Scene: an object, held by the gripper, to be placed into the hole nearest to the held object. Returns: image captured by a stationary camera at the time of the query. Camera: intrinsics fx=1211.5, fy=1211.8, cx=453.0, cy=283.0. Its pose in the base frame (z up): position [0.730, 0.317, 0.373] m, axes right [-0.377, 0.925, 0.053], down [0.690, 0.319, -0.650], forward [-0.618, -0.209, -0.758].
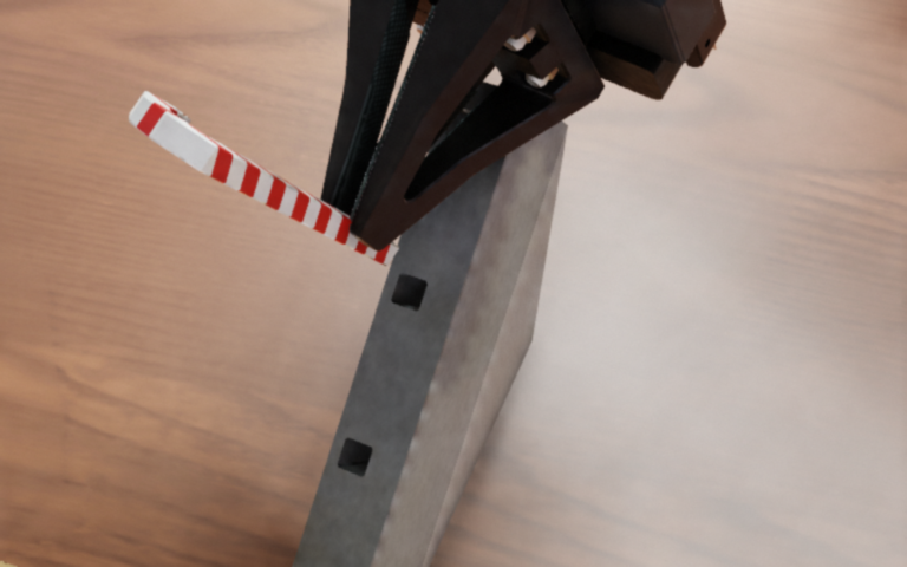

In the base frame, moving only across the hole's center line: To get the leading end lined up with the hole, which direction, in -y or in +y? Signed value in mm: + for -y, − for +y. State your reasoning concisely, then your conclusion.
Move down in the image ≈ 9.7 mm, along [0.76, 0.10, -0.64]
Move away from the camera ≈ 0.5 mm, along [-0.03, -0.98, -0.18]
y: 9.7 × 0.1 + 0.5 × -0.98 = 0.5 mm
Answer: -0.5
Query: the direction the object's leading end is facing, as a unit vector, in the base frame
[-0.56, 0.24, -0.80]
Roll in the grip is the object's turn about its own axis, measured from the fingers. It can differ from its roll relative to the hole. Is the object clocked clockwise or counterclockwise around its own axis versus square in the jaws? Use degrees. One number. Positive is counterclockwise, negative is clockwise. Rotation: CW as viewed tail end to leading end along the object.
-8
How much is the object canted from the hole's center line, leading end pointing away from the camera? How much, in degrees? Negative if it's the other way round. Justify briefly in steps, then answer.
Leading end at (385, 251)
50 mm back along its center line: (293, 201)
If it were straight, that would be at (300, 228)
The difference has a component of 13.8 px away from the camera
At about 3.73 px/mm, that's 13.8 / 3.73 = 3.7 mm
Its tail end leans asin(3.7 / 50) = 4° that way, so its leading end points toward the camera
Answer: -4
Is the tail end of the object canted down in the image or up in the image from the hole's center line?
Up
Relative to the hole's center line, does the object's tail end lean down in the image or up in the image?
Up
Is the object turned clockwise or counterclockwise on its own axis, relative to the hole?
Clockwise
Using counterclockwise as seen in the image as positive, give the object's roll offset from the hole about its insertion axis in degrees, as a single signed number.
-16
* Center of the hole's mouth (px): (409, 291)
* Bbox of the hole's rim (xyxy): [390, 272, 428, 312]
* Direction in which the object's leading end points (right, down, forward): [0.39, 0.21, 0.90]
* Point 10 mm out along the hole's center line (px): (395, 289)
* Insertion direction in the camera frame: [0.35, 0.08, 0.93]
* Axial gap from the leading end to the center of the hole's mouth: 23.9 mm
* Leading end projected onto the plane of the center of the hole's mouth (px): (418, 260)
